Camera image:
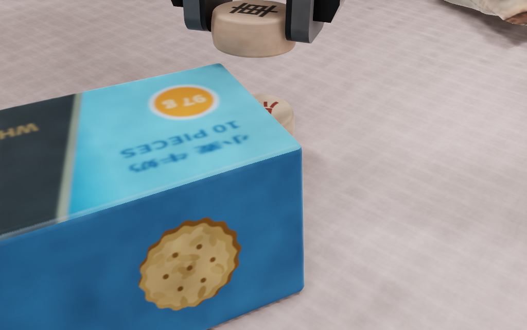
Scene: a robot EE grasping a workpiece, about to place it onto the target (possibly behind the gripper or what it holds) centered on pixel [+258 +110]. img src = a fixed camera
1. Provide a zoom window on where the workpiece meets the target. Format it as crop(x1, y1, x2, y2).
crop(160, 0, 410, 250)
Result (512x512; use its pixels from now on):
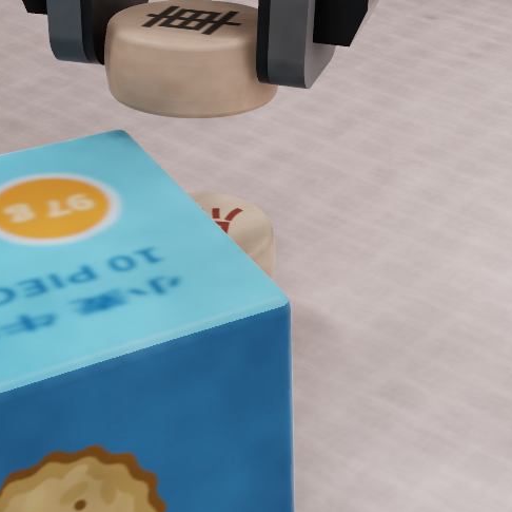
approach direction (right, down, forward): [-0.01, 0.80, 0.59]
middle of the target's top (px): (201, 225)

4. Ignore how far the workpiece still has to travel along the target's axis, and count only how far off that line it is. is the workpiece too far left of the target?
yes

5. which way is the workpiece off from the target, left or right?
left

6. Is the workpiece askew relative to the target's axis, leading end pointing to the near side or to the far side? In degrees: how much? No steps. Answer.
7° to the near side

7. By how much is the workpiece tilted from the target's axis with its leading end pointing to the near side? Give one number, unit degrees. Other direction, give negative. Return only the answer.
7
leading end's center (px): (193, 92)
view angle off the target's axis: 59°

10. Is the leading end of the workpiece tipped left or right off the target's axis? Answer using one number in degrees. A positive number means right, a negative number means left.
0

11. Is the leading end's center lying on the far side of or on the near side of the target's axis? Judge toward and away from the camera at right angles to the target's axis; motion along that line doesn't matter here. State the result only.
near side

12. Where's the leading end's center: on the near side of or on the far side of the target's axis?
near side
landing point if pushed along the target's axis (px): (193, 267)
